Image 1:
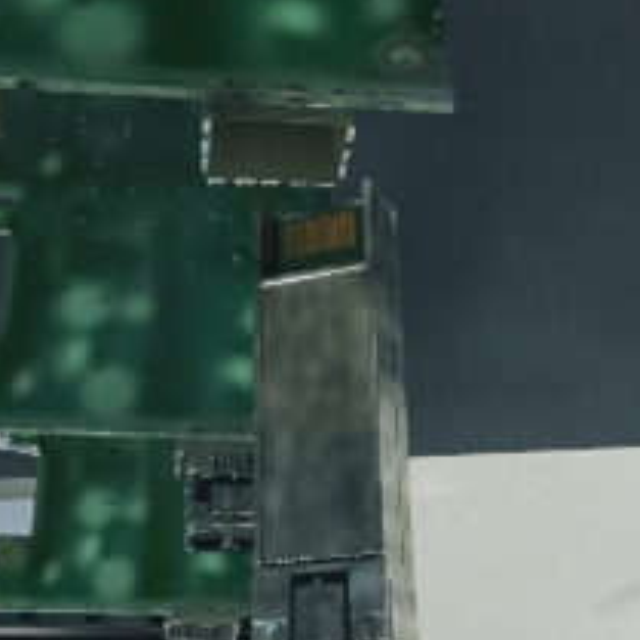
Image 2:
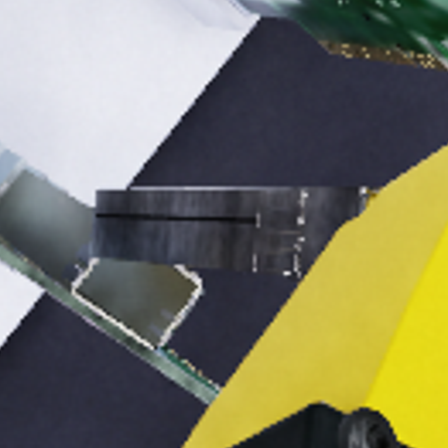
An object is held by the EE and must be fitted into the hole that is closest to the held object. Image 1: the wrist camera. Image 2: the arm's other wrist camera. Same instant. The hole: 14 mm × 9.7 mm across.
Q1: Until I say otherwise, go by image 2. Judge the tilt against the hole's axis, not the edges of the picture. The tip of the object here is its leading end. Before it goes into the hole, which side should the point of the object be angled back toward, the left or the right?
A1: It should be angled back toward the right.

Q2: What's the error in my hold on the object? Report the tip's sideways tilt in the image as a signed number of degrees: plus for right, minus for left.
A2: -6.8°

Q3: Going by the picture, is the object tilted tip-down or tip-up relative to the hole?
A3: tip-down

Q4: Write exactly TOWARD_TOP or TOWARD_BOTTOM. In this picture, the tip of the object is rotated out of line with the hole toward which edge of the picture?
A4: TOWARD_BOTTOM

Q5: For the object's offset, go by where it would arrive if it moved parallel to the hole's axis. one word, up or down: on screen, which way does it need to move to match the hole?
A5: down

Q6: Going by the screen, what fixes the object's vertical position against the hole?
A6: Bring it lower

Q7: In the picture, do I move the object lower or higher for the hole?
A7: Move it lower in the picture.

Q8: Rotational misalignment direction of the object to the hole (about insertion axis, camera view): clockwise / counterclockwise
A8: counterclockwise

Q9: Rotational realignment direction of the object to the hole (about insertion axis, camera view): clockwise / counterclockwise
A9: clockwise
